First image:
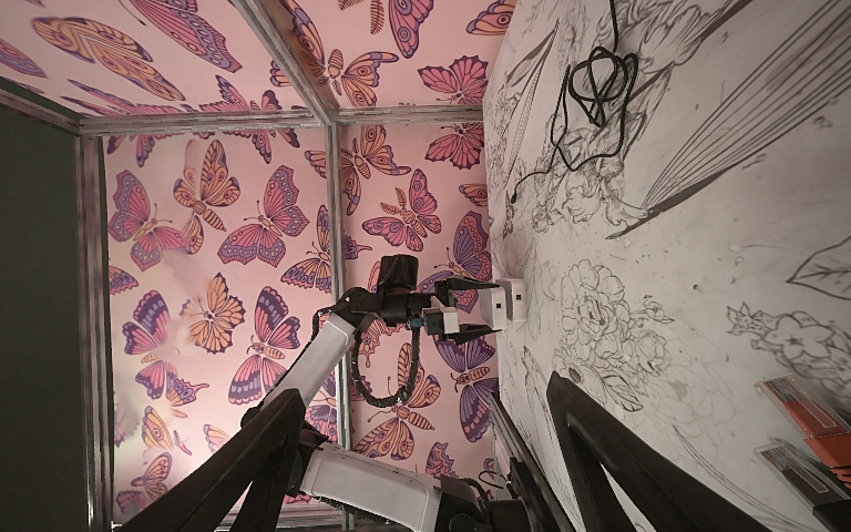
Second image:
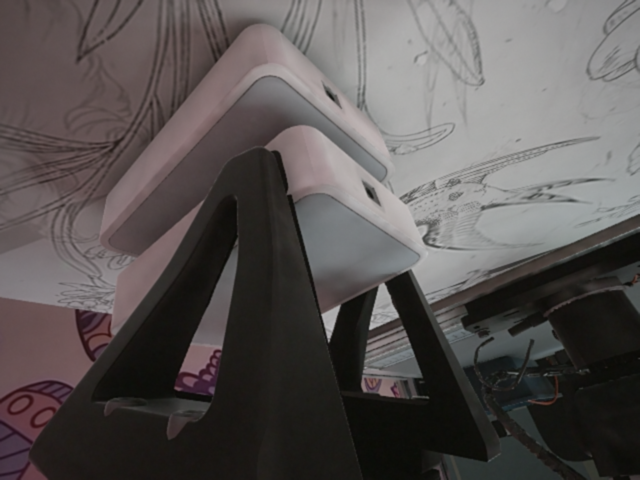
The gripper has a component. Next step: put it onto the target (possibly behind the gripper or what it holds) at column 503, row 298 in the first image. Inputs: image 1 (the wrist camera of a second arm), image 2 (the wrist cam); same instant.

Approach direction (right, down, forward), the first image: [1.00, -0.05, 0.01]
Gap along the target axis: 9.4 mm
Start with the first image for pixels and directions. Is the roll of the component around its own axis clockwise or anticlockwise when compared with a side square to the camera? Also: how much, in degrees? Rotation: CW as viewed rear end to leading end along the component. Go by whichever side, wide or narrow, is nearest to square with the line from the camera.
Clockwise, 9 degrees
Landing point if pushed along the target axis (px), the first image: [502, 304]
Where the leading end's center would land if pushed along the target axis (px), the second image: [260, 224]
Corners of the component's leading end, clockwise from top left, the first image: [489, 283], [505, 287], [508, 329], [491, 317]
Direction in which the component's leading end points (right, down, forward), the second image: [-0.21, -0.82, 0.53]
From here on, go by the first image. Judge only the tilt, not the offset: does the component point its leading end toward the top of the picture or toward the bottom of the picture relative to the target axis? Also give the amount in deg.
Up, 1 degree
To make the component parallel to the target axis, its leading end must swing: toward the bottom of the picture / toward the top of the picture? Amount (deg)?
Down, 1 degree
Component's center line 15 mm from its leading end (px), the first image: [489, 305]
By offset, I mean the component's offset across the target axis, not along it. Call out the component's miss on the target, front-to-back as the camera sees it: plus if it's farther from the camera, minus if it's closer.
+5.0 mm
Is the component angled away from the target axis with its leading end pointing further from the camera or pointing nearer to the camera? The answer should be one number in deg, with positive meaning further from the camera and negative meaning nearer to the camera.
1
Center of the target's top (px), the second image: [246, 209]
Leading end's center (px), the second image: [263, 243]
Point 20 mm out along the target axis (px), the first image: [491, 299]
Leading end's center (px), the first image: [497, 304]
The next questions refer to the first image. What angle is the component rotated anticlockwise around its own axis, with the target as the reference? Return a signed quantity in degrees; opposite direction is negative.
-2
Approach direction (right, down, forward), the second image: [-0.19, -0.82, 0.53]
